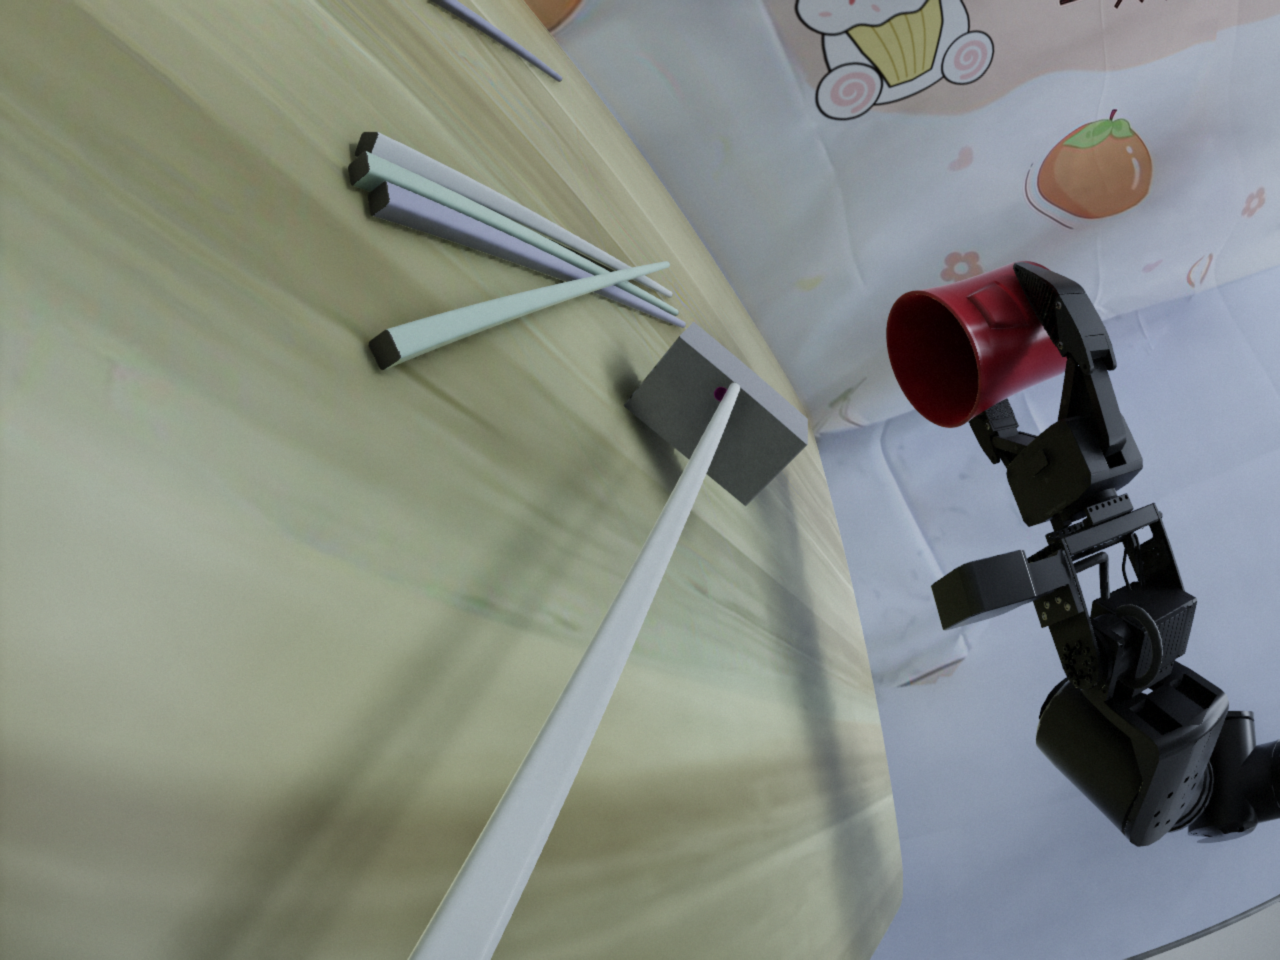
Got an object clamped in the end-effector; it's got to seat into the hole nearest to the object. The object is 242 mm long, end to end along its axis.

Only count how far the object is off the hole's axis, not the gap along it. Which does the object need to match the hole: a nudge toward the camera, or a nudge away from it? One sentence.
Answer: It needs a nudge away from the camera.
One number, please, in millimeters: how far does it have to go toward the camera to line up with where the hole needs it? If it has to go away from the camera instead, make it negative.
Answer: -6.7 mm
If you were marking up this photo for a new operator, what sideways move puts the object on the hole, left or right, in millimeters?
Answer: Left, 3.7 mm
